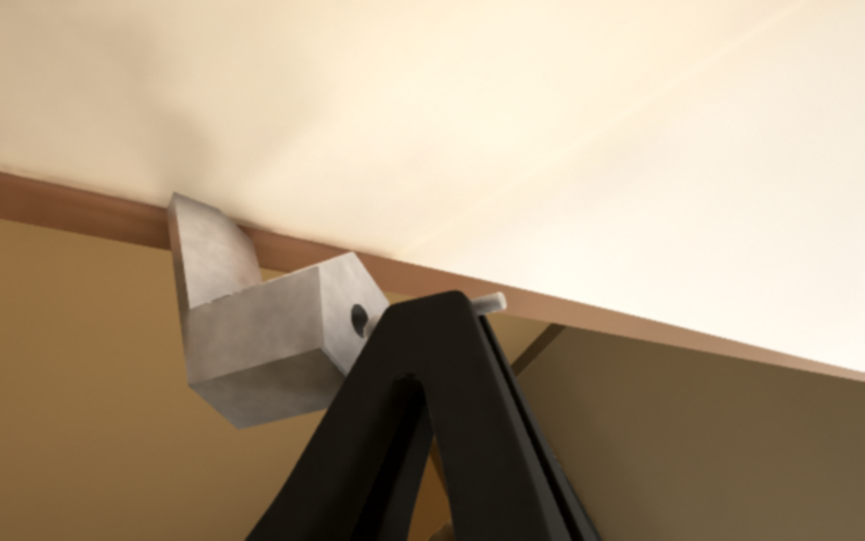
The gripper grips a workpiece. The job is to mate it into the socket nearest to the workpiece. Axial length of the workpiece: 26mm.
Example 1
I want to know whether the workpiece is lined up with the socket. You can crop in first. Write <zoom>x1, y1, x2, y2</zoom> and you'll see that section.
<zoom>310, 200, 540, 430</zoom>
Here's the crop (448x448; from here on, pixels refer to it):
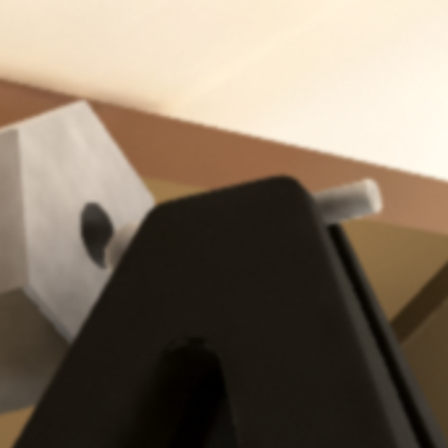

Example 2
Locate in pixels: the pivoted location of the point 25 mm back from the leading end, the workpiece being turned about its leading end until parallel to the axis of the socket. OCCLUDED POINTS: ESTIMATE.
(372, 186)

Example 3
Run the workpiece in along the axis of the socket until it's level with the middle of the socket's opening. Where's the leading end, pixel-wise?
(85, 268)

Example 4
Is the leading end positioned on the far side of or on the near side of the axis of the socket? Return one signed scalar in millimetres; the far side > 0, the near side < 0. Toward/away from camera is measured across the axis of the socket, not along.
-4

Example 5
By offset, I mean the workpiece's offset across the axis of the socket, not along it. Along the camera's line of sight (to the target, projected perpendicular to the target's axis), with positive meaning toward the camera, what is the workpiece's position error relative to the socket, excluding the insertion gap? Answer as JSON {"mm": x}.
{"mm": 4}

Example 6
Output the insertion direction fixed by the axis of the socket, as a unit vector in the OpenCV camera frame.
[-0.90, 0.28, 0.34]

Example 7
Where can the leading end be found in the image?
(115, 260)

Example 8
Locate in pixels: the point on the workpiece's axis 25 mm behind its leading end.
(365, 199)

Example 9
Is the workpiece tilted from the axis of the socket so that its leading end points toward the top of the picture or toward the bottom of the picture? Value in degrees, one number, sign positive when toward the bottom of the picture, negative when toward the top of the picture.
-1.9

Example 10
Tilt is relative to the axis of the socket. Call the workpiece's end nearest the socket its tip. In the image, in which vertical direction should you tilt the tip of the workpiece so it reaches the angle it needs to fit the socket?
Down

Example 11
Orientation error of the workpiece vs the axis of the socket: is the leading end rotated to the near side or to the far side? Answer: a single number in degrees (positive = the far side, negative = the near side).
6.2

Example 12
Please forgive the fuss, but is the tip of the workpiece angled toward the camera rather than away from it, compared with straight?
No

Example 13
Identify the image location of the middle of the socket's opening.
(99, 235)

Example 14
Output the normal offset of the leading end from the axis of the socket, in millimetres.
5 mm
